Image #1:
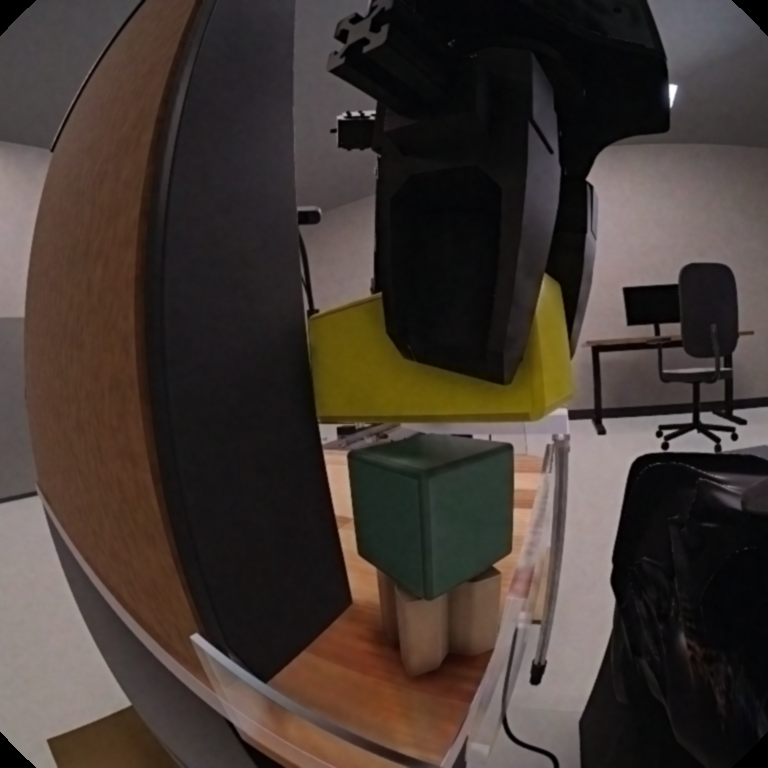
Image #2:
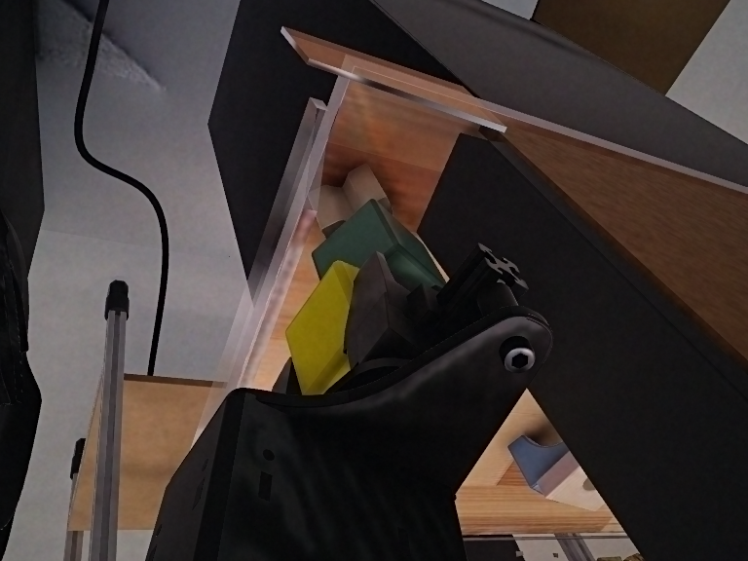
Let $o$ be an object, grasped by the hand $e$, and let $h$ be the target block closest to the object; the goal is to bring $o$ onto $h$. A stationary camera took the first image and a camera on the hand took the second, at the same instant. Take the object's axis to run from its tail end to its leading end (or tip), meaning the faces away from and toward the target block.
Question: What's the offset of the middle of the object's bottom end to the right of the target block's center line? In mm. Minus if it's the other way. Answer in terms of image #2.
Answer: -3.8

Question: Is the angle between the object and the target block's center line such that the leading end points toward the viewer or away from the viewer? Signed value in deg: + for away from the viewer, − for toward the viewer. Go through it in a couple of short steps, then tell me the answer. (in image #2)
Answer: If it were straight, the object would be seen about 44° from end-on
It's seen about 45° from end-on
Its tail end leans 45 - 44 = 1° away from the viewer, so its leading end points toward the viewer
Final answer: -1

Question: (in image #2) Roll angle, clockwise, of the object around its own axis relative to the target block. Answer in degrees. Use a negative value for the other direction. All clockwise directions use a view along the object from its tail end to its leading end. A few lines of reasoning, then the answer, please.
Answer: Across its leading end, its midline runs from [364, 357] to [417, 289]
Matched to the target block, that would run from [356, 353] to [425, 294]
So it's rolled about 14° anticlockwise
Final answer: -14

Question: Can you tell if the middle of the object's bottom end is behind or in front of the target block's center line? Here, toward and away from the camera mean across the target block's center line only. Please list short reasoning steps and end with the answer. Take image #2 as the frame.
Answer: Image #2: leading end at [390, 324], target block at [392, 300]
Image #1: leading end at [438, 414], target block at [428, 447]
Let g be the gap along the axis, d the offset away from image #2's camera, and s the offset to the right in image #2
s ≈ -3.8 mm
In image #2 it looks 6.2 mm out along the axis: 0.67 g + 0.74 d + 0.01 s = 6.2
In image #1 it looks 7.7 mm out along the axis: 0.98 g + 0.21 d - 0.07 s = 7.7
Solving: g = 7.2 mm, d = 1.9 mm
Final answer: Behind
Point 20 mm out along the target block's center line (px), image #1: [422, 362]
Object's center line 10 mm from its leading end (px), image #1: [434, 373]
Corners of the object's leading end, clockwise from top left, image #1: [314, 423], [384, 409], [574, 401], [542, 423]
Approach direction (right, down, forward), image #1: [0.08, 1.00, 0.03]
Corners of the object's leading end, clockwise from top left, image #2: [334, 255], [486, 318], [434, 379], [281, 330]
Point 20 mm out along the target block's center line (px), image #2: [412, 342]
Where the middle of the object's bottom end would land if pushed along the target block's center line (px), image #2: [383, 309]
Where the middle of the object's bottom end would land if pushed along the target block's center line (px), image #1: [440, 443]

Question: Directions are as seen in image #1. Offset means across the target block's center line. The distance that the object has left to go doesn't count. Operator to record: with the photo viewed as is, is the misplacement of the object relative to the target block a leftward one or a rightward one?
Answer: Rightward

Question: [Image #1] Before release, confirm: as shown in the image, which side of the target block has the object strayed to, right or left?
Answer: Right
